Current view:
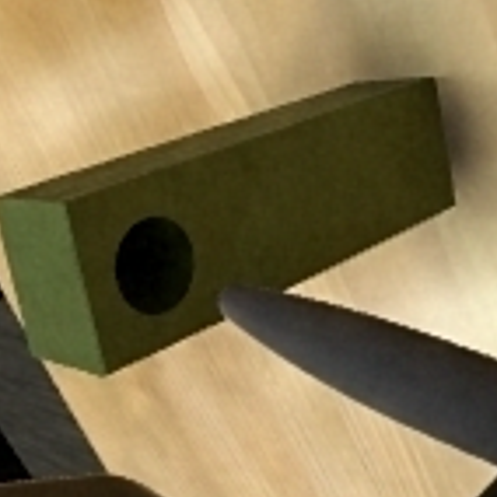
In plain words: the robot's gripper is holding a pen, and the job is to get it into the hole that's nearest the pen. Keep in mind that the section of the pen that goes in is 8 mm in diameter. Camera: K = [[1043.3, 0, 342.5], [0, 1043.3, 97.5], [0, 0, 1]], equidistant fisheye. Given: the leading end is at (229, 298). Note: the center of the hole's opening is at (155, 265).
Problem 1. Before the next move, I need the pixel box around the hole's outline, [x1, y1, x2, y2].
[114, 215, 194, 315]
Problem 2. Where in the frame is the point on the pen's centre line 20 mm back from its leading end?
(345, 348)
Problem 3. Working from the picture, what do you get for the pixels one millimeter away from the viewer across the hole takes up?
6.0
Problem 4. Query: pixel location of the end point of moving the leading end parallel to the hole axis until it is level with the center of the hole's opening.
(167, 289)
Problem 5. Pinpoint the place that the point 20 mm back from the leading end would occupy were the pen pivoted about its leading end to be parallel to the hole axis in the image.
(348, 315)
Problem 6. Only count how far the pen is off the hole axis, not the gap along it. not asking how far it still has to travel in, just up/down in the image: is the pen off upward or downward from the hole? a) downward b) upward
a
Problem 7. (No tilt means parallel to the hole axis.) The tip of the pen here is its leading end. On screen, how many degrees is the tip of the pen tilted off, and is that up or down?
11°, up
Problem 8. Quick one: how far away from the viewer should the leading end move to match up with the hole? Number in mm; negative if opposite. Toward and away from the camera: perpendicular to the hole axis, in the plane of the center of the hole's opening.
-2.4
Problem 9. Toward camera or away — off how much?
2.4 mm away from the camera.
